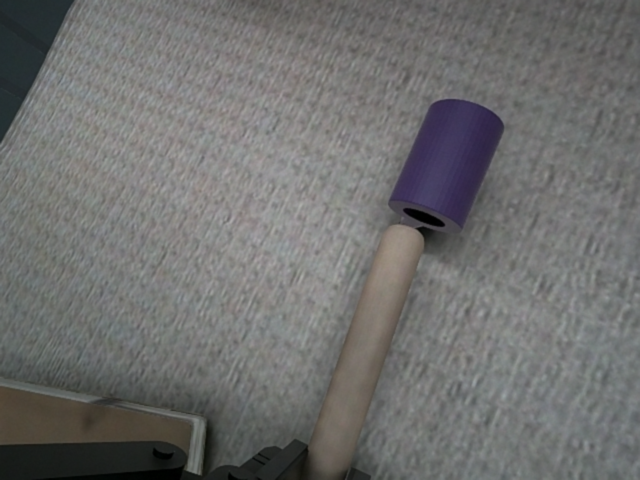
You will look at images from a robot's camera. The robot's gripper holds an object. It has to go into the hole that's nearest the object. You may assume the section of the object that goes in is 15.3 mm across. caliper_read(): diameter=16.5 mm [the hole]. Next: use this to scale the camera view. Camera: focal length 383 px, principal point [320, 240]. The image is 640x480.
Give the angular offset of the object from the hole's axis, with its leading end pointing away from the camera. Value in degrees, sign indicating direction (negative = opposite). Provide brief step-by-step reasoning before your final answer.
If it were straight, the object would be seen about 79° from end-on
It's seen about 77° from end-on
Its rear end leans 79 - 77 = 2° toward the camera, so its leading end points away from the camera
Answer: 2
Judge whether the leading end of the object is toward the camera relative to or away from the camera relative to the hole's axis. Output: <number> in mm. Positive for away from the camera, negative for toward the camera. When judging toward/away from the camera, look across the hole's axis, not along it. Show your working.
Leading end at [407, 228], hole at [423, 217]
Gap along the axis ≈ 7.7 mm
Pushed straight in, it lands at [415, 208]
Its miss has a component of 5.3 px toward the camera
Scale that way ≈ 0.66 px/mm
Offset = 5.3 / 0.66 = 8.0 mm
Answer: -8.0
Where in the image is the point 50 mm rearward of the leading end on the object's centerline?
[362, 366]
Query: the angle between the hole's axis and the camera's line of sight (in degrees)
77°
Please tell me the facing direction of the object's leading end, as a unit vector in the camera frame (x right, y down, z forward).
[0.33, -0.94, 0.12]
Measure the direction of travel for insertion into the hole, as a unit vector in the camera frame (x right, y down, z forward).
[0.41, -0.91, 0.08]
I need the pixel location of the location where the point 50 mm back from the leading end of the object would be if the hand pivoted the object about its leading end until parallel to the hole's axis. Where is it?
[350, 360]
